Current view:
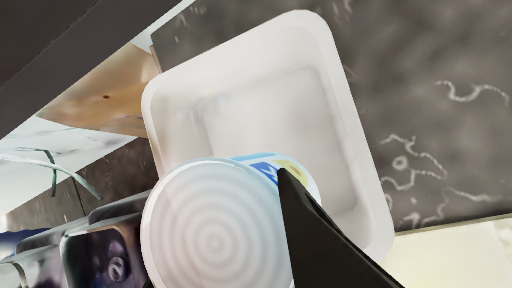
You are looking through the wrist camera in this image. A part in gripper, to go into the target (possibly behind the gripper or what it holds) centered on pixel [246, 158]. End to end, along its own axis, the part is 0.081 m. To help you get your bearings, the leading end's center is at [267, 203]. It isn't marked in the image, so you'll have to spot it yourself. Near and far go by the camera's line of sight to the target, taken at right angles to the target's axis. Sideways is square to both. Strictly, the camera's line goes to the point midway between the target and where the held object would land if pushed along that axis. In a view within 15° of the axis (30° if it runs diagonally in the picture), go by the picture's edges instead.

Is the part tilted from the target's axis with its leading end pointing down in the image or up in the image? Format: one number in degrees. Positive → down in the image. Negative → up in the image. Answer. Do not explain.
1
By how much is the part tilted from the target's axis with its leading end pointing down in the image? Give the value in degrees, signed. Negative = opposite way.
1
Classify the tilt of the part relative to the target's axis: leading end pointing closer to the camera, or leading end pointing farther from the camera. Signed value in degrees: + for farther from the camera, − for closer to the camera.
1
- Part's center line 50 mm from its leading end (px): [239, 224]
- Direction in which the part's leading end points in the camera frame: [0.33, 0.00, 0.94]
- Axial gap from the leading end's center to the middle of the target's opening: 2.9 mm
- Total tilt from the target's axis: 2°
